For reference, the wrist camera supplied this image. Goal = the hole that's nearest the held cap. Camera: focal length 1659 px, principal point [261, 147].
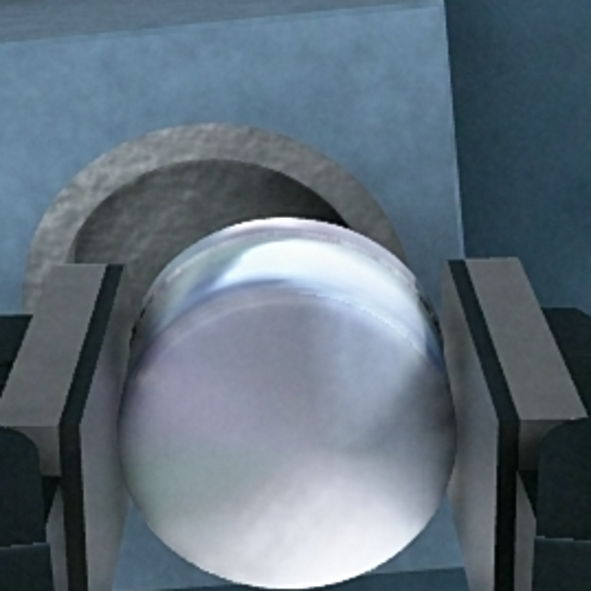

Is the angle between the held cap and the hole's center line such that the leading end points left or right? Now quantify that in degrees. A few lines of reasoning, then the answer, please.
Leading end at [287, 354]
10 mm back along its center line: [286, 400]
If it were straight, that would be at [284, 397]
The difference has a component of 2.8 px right
At about 10.85 px/mm, that's 2.8 / 10.85 = 0.3 mm
Its tail end leans asin(0.3 / 10) = 2° that way, so its leading end points left
=> Left, 2°
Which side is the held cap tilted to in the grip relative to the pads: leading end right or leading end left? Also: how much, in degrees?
Right, 1°
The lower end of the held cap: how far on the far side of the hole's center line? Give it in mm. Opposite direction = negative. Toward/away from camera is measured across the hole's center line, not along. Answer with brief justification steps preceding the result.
Leading end at [287, 354], hole at [217, 307]
Gap along the axis ≈ 22.2 mm
Pushed straight in, it lands at [292, 275]
Its miss has a component of 41.9 px to the near side
Scale that way ≈ 8.42 px/mm
Offset = 41.9 / 8.42 = 5.0 mm
=> -5.0
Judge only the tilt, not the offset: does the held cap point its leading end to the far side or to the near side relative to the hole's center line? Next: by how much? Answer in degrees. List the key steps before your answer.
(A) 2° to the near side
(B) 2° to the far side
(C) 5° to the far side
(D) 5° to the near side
If it were straight, the held cap would be seen about 23° from end-on
It's seen about 25° from end-on
Its tail end leans 25 - 23 = 2° to the far side, so its leading end points to the near side
=> A
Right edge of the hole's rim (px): [374, 328]
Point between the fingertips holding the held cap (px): [286, 384]
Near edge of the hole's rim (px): [235, 156]
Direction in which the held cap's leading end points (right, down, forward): [0.02, -0.31, 0.95]
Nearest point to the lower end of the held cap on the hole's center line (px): [201, 390]
